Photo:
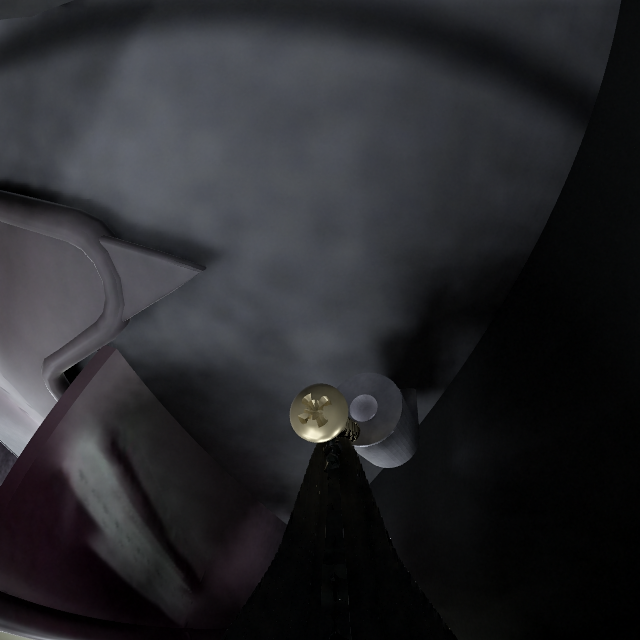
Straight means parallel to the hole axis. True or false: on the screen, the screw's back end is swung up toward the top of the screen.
False
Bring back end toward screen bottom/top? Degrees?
Toward screen top, 8°
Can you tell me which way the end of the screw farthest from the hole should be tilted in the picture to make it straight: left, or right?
Left
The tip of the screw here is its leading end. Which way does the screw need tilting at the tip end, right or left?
Right
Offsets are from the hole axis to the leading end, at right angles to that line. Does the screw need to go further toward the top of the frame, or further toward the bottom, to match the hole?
Further toward the top
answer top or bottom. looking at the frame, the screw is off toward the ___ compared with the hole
bottom
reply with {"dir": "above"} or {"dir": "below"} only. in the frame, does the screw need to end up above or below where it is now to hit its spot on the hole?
{"dir": "above"}
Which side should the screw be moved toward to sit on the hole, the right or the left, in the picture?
right
